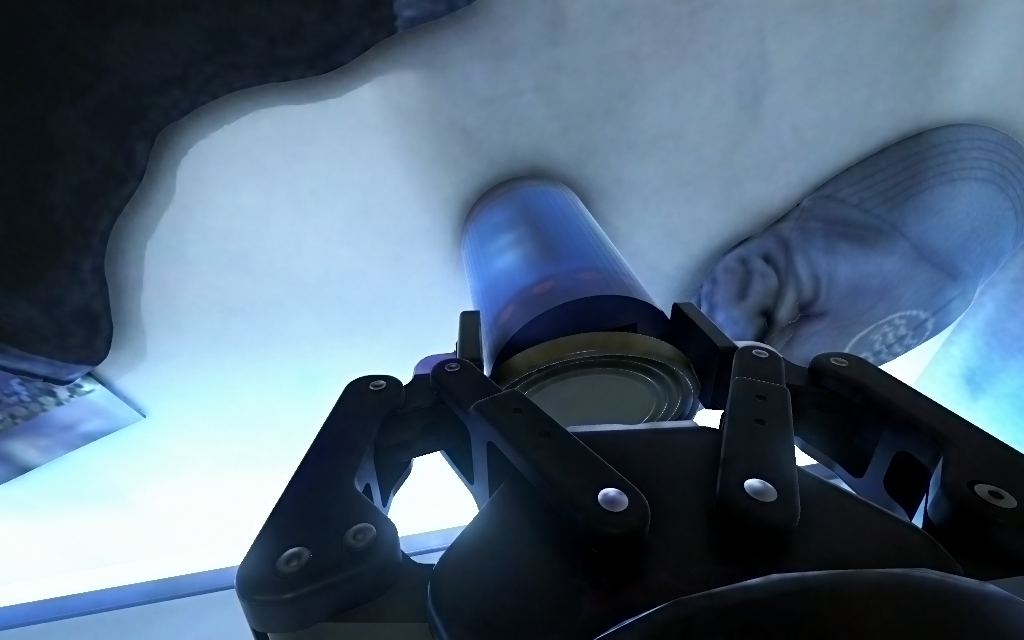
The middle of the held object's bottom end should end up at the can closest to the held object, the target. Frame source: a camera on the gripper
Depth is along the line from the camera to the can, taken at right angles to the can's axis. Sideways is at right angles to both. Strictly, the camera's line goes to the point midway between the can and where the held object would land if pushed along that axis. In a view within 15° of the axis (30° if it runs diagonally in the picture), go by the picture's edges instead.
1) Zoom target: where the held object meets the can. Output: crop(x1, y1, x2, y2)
crop(390, 140, 850, 600)
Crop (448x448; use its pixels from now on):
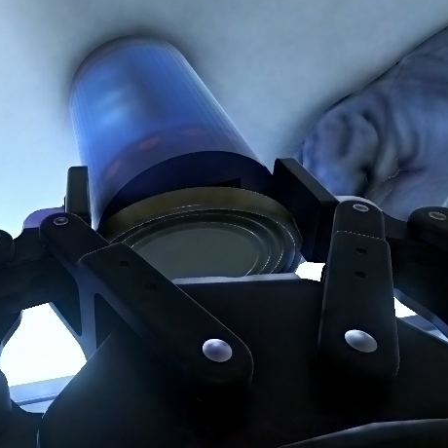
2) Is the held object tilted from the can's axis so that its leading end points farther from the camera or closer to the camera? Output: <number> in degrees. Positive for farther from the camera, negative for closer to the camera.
-6
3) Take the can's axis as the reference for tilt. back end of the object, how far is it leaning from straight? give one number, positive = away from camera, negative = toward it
+6°
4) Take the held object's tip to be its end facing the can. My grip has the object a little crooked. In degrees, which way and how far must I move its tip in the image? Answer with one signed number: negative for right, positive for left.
9°
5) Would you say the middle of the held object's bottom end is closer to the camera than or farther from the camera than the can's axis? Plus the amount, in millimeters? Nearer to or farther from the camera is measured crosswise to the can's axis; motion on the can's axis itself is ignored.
4.5 mm closer
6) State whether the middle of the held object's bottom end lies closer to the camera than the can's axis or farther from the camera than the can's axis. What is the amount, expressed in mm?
4.5 mm closer
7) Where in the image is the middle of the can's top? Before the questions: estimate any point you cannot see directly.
(190, 229)
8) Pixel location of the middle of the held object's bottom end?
(188, 256)
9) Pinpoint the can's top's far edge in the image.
(211, 281)
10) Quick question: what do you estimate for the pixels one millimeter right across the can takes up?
2.6
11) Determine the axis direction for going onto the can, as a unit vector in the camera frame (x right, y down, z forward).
[-0.18, -0.61, 0.77]
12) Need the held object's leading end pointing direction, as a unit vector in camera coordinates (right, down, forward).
[-0.07, -0.73, 0.68]
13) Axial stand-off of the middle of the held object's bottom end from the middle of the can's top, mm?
14.8 mm
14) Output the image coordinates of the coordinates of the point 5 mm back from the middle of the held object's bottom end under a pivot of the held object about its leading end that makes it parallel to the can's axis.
(193, 267)
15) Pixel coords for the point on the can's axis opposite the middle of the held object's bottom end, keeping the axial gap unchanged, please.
(203, 258)
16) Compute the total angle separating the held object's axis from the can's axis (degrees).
11
